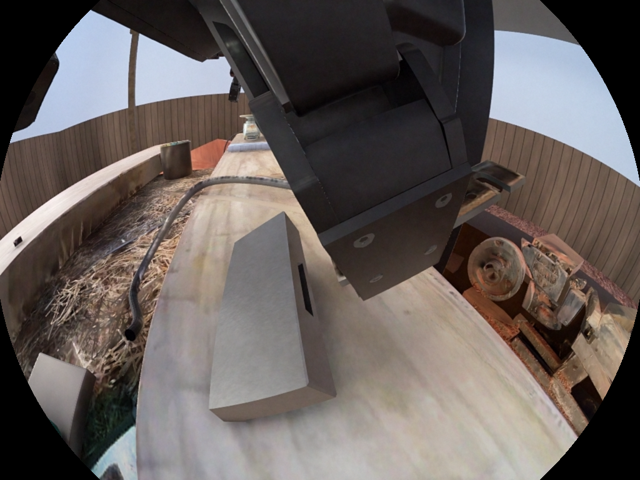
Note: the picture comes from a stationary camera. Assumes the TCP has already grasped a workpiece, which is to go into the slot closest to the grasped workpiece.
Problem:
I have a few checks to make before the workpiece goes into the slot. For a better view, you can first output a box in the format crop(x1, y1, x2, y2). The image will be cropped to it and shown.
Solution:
crop(260, 110, 600, 450)
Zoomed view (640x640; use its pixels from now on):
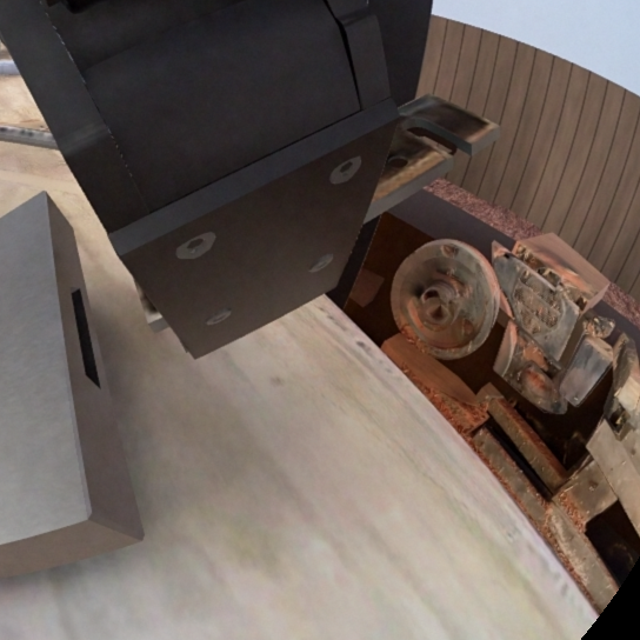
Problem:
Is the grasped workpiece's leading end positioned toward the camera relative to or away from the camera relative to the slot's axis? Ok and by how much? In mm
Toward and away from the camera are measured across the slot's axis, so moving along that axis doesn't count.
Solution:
Toward, 0.3 mm
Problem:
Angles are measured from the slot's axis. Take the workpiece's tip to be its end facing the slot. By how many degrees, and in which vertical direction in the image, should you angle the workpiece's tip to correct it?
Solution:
3° down
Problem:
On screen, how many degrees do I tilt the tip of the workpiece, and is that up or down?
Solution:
3°, down
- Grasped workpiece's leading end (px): [135, 280]
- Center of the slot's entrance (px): [82, 325]
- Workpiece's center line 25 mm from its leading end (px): [254, 219]
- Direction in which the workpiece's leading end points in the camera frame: [-0.88, 0.45, 0.12]
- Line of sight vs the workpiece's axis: 84°
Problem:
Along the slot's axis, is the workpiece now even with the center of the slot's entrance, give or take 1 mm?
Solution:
No
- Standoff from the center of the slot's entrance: 13.1 mm
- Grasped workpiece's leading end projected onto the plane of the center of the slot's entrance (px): [75, 313]
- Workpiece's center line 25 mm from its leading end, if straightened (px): [251, 213]
